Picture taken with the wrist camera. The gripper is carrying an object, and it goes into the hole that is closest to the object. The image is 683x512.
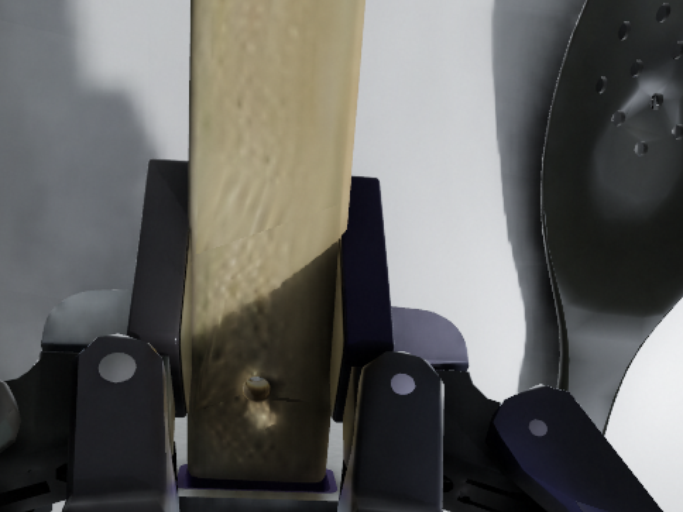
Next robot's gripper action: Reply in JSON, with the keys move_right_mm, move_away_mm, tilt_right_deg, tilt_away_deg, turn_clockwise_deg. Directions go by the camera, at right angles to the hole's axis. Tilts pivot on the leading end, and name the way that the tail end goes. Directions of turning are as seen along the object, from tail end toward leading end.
{"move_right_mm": 0.1, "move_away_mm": -0.4, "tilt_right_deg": 0, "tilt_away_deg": 8, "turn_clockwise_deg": 0}
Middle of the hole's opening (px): [257, 478]
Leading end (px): [257, 471]
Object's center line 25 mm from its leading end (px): [263, 345]
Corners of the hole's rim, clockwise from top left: [187, 464], [325, 469], [331, 492], [182, 487]
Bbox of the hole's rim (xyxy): [182, 464, 331, 492]
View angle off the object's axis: 61°
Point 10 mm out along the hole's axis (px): [260, 427]
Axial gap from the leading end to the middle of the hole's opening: 1.2 mm
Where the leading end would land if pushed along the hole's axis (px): [257, 477]
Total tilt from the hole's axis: 8°
